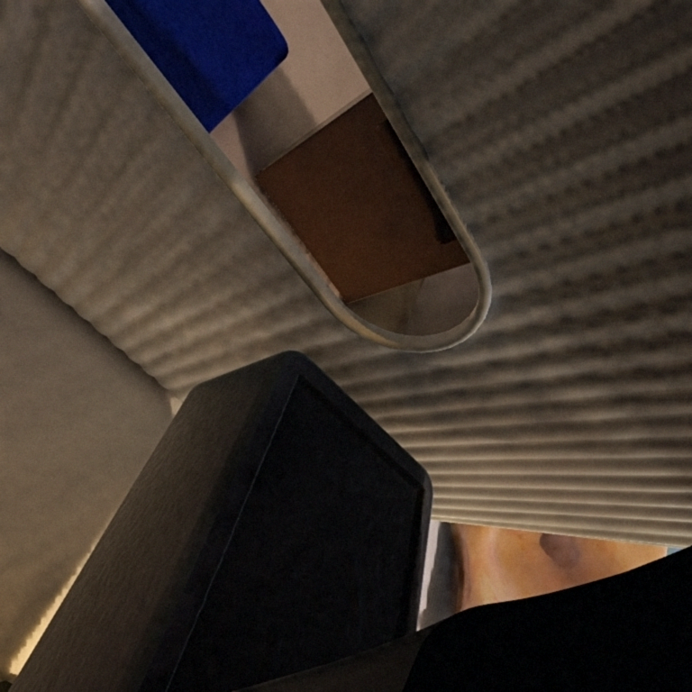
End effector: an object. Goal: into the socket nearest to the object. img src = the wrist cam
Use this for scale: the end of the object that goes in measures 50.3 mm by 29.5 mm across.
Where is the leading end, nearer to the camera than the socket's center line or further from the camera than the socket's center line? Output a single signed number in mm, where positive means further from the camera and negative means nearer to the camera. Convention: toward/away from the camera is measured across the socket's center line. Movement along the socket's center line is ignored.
+6.6
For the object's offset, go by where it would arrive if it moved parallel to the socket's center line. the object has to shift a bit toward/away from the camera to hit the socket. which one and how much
toward, 6.6 mm
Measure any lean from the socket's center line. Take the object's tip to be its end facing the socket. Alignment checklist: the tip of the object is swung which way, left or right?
left
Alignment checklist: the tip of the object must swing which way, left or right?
right
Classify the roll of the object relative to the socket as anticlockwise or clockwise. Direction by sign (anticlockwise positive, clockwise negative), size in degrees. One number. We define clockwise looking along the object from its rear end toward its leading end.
+2
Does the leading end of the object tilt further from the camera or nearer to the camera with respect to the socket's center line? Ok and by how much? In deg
0 degrees
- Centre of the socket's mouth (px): (446,172)
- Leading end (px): (323,427)
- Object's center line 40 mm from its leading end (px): (251,642)
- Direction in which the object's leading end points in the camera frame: [0.25, -0.73, 0.64]
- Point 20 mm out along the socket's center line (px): (434,196)
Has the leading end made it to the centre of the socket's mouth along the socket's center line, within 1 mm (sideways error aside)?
No
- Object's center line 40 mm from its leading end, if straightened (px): (222,630)
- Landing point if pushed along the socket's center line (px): (440,188)
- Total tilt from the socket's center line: 7 degrees
